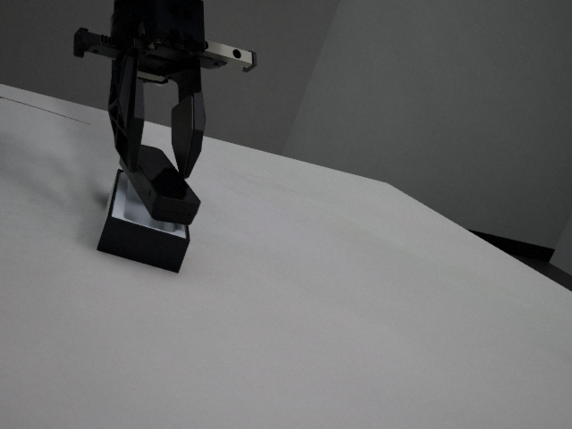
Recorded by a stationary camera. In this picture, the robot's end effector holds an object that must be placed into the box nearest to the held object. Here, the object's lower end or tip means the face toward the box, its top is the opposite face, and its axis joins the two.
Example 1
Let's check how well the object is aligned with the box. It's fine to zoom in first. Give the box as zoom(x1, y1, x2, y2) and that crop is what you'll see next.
zoom(80, 110, 190, 220)
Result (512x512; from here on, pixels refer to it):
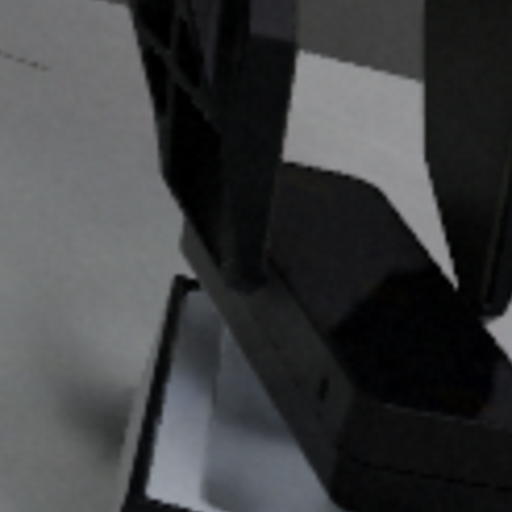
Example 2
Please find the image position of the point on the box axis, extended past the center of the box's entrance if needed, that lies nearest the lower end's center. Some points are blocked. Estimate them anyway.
(339, 387)
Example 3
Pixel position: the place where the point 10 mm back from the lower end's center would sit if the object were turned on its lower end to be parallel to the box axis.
(359, 317)
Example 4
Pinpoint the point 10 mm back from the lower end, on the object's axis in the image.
(358, 318)
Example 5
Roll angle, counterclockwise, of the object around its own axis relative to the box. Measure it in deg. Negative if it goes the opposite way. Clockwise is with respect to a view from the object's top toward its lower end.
18
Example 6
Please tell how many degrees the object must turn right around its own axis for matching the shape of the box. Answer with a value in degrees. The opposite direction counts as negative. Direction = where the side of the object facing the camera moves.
-18
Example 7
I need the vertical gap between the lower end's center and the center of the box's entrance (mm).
5
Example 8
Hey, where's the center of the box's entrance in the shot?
(327, 424)
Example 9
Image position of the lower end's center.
(335, 387)
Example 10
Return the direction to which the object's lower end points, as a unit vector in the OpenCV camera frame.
[-0.35, 0.89, 0.30]
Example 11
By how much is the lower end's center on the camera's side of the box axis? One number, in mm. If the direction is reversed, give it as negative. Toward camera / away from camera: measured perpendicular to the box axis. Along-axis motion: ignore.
0
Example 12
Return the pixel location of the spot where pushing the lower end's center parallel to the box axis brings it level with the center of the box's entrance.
(323, 423)
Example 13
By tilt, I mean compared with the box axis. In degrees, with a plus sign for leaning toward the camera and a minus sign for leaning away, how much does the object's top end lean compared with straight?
+4°
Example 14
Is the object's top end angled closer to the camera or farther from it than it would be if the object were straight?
It's angled closer to the camera.
